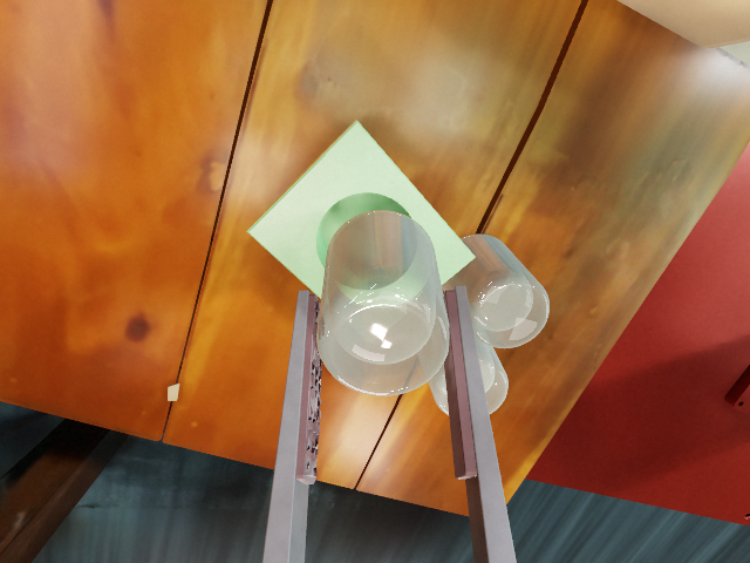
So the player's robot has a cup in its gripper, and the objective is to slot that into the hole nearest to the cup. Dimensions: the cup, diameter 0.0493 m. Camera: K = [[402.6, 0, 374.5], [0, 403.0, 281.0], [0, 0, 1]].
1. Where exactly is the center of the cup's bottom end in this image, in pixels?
(380,262)
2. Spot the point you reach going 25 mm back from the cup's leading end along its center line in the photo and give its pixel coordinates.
(381,287)
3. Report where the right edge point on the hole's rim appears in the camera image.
(417,235)
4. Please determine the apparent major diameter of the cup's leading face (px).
109
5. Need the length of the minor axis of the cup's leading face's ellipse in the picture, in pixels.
100
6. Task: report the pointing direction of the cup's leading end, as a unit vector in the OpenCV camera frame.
[0.00, -0.44, 0.90]
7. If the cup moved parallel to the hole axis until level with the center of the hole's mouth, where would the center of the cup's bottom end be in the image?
(377,247)
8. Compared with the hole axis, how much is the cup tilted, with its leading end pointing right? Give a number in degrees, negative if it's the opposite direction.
3
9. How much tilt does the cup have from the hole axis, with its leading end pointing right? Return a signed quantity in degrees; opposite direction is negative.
3
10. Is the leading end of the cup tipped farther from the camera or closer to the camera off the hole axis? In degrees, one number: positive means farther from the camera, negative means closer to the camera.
-3
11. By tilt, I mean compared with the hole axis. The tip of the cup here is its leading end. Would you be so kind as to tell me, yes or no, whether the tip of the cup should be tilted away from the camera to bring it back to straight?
Yes
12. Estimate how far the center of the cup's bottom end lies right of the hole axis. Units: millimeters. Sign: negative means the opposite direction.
5.1
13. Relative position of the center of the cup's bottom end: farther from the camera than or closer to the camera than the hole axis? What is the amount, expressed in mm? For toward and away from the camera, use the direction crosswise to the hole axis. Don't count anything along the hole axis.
2.7 mm farther
